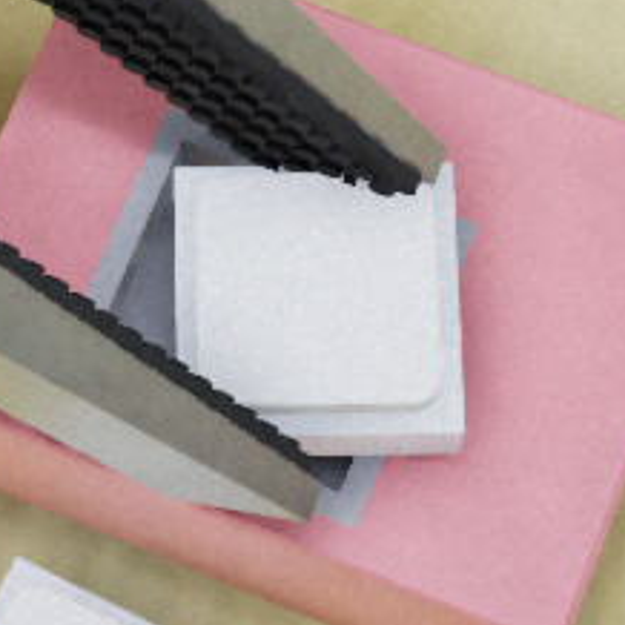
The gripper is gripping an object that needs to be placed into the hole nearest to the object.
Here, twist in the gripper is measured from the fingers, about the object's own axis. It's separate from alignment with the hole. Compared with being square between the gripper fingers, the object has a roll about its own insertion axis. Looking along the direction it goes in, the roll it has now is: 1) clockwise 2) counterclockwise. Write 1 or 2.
2

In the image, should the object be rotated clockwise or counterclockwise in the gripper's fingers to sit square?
clockwise

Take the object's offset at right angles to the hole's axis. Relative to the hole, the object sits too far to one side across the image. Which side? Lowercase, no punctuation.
right

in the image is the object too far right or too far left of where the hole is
too far right

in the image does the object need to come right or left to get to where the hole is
left

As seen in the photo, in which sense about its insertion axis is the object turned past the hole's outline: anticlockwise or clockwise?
anticlockwise

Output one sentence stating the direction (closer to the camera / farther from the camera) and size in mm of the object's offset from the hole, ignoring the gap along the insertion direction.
The object is 1.3 mm closer to the camera.

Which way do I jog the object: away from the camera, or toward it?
away

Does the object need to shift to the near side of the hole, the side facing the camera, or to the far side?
far
